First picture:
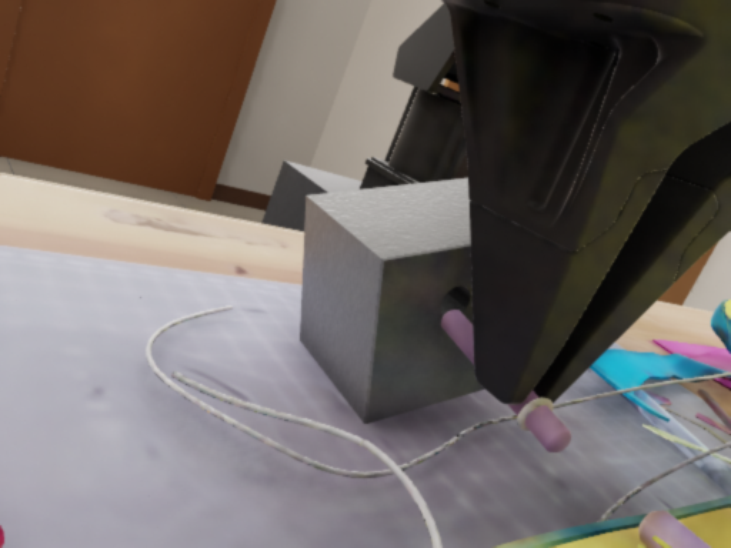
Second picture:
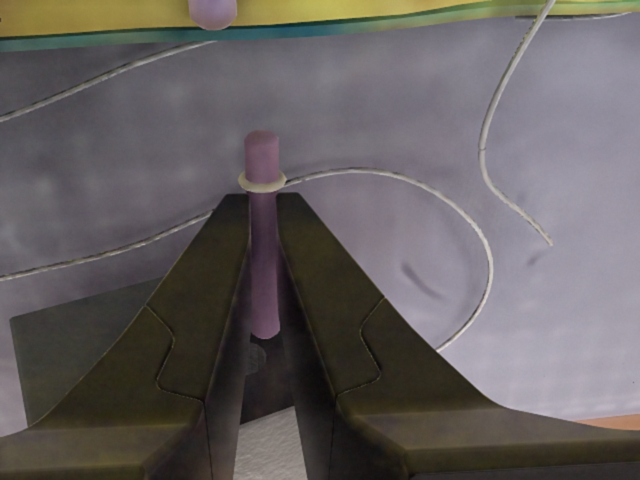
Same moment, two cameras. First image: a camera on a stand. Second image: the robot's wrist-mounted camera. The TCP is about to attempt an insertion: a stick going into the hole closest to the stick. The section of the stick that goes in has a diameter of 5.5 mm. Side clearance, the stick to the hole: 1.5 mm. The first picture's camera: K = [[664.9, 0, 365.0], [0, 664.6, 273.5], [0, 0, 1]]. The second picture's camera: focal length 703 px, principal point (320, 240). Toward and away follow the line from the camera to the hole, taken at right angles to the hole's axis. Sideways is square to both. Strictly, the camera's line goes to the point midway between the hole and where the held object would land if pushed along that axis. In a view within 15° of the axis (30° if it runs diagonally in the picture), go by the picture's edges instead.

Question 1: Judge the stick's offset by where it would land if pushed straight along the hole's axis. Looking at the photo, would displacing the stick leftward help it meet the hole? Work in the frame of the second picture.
Yes
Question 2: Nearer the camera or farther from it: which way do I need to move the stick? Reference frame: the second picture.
Nearer the camera.
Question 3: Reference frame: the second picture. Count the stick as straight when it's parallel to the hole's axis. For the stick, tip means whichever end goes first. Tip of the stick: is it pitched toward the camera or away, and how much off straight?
Toward, 7°
